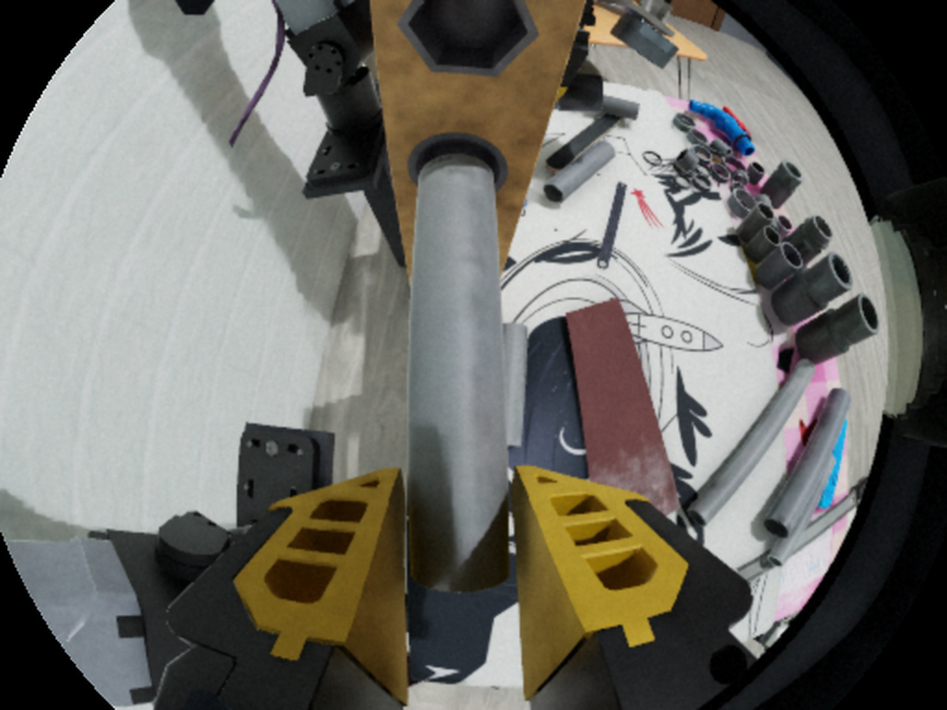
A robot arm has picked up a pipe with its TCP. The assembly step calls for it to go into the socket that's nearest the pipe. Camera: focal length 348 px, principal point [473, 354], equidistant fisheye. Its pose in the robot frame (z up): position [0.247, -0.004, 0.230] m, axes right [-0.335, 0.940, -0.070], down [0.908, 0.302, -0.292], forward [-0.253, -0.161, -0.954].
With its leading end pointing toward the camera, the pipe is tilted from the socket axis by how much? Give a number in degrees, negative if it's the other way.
1.5
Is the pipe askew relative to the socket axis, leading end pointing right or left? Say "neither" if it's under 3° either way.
Left
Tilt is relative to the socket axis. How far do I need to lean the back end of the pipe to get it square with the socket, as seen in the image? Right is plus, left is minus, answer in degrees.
-5.2°
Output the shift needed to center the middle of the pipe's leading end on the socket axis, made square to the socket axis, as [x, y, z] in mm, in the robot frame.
[0.0, -0.1, 0.0]
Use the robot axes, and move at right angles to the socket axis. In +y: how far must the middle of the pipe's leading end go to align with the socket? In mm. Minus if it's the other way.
-0.1
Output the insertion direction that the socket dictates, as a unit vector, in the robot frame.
[-0.96, -0.27, 0.00]
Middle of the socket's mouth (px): [457, 170]
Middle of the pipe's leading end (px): [456, 179]
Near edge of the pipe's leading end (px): [460, 153]
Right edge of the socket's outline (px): [499, 176]
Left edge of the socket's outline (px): [415, 166]
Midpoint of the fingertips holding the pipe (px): [457, 478]
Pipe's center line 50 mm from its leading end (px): [455, 307]
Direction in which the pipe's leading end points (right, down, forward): [-0.02, -0.97, 0.25]
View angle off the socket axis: 43.3°
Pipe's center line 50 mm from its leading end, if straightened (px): [440, 304]
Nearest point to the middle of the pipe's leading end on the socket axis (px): [456, 179]
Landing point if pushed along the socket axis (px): [457, 170]
